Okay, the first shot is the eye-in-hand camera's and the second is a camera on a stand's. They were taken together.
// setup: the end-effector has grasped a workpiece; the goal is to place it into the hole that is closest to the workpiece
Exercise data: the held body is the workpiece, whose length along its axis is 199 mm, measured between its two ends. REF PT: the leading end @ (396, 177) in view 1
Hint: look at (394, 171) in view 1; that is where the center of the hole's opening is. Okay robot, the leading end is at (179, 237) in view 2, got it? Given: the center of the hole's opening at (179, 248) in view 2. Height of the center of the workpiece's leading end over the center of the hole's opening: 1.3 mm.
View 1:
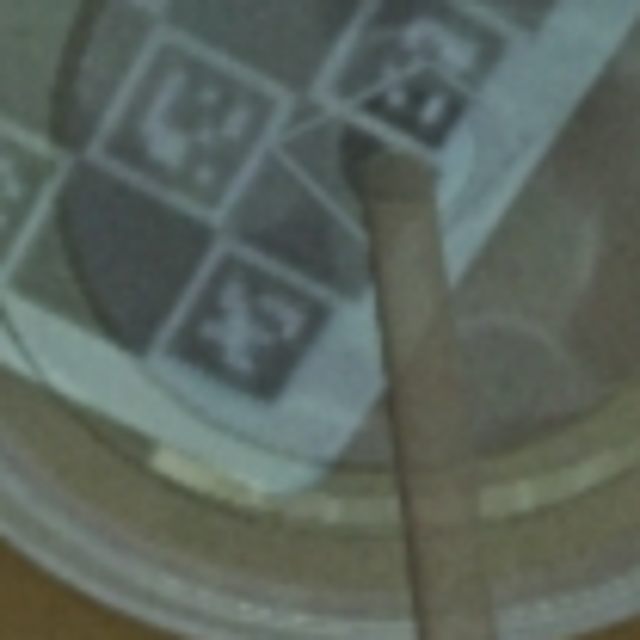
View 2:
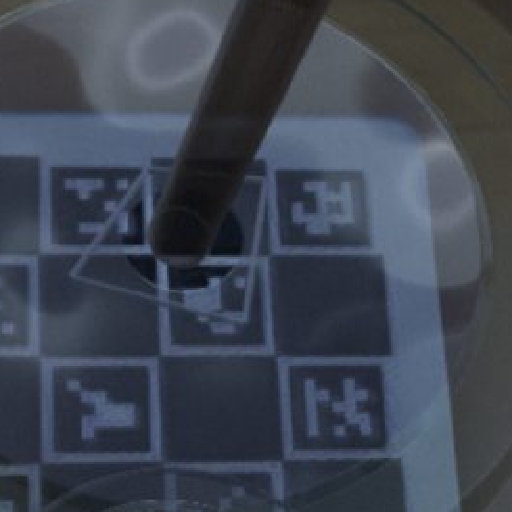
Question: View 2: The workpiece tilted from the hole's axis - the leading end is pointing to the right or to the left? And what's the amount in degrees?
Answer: left, 9.1°
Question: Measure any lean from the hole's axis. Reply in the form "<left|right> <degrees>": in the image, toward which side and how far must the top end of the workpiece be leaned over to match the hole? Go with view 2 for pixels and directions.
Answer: left 9.1
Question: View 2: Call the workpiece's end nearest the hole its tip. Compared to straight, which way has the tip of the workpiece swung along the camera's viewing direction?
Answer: Away from the camera
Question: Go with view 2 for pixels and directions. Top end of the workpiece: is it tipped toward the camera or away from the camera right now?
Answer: toward
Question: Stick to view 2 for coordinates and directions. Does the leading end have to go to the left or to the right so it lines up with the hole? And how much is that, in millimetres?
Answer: 0 mm
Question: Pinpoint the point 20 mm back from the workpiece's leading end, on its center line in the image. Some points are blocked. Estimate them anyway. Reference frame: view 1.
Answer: (419, 348)
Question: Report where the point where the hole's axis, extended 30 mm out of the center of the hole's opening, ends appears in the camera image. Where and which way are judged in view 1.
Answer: (417, 360)
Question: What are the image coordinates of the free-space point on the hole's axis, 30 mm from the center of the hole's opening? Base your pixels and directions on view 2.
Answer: (192, 21)
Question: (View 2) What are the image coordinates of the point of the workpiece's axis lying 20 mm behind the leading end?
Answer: (224, 133)
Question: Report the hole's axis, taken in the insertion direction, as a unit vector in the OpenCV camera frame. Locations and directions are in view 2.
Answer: [-0.12, 0.37, 0.92]
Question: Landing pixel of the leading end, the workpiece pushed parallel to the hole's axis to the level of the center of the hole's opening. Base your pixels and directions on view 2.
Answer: (178, 246)
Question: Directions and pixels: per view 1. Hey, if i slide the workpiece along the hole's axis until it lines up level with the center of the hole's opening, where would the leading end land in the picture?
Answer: (395, 169)
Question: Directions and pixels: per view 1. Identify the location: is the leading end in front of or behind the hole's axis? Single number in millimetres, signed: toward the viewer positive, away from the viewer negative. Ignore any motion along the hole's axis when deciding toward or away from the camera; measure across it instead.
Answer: 0
